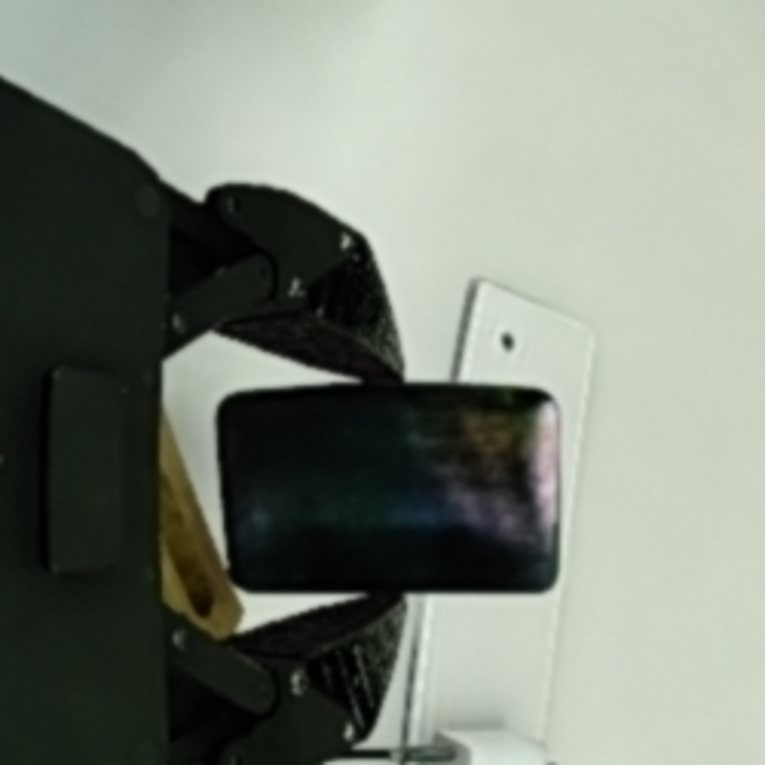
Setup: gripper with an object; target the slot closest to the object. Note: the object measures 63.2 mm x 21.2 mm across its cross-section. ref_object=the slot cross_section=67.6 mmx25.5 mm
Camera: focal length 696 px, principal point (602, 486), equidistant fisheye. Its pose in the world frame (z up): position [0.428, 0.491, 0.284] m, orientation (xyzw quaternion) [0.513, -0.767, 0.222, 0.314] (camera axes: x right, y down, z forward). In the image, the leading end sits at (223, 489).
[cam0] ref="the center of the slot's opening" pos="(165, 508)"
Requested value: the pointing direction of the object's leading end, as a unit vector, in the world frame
[0.30, 0.73, -0.61]
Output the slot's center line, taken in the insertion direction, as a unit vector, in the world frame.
[0.00, 0.89, -0.45]
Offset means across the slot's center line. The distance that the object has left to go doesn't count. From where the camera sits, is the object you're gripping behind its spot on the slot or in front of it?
Behind
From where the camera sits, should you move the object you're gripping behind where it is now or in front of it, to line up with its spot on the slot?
In front
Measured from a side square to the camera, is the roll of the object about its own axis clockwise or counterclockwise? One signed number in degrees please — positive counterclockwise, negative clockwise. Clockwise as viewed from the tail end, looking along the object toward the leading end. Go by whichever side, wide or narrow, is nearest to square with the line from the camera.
+10
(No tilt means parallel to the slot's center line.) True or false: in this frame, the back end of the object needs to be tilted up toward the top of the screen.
True
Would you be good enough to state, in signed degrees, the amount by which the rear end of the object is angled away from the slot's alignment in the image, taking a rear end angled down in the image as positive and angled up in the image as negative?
+19°
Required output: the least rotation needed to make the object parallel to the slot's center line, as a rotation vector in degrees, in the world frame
[13, 8, 16]
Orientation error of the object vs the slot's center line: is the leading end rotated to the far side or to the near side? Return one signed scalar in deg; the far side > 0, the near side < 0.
+12
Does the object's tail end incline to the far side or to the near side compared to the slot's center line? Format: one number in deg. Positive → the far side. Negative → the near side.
-12
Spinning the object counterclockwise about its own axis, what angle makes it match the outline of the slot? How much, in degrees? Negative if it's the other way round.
+1
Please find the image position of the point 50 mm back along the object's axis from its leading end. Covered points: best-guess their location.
(377, 489)
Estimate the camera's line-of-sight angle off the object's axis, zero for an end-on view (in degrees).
66°
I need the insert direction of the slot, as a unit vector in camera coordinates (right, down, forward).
[-0.90, 0.34, -0.27]
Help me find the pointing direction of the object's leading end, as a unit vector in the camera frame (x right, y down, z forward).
[-0.99, 0.00, -0.13]
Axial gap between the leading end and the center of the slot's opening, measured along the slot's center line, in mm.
15.3 mm
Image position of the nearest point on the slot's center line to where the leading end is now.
(210, 490)
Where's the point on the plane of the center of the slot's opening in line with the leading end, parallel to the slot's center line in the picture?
(181, 506)
